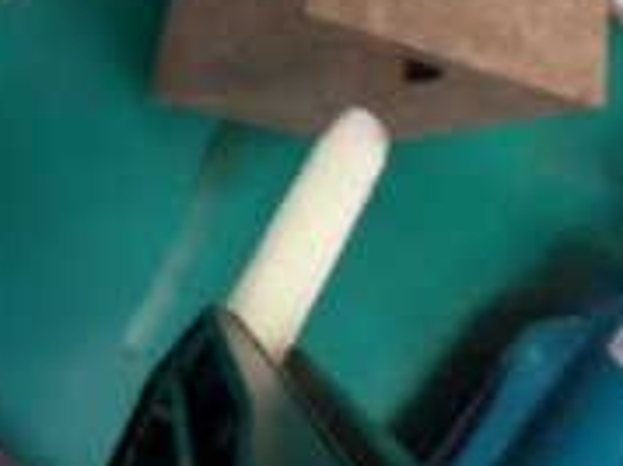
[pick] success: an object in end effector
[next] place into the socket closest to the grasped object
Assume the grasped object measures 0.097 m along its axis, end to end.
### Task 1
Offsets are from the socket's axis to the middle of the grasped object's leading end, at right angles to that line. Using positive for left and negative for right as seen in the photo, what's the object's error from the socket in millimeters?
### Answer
+2.4 mm

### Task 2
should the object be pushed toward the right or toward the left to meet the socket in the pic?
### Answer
toward the right

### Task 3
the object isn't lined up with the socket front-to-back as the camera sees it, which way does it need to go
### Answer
forward, toward the camera

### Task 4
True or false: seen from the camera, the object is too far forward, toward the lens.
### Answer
False

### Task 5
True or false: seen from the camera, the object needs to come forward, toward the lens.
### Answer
True

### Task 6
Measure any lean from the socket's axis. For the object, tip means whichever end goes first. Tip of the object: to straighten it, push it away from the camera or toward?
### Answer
Toward

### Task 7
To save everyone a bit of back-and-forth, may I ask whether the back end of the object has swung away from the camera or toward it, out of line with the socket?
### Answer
Toward

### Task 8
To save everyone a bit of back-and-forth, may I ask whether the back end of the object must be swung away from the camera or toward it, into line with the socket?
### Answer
Away

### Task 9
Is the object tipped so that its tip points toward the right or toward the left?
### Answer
Its tip points toward the right.

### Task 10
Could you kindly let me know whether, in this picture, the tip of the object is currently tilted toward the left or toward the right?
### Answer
The tip is tilted toward the right.
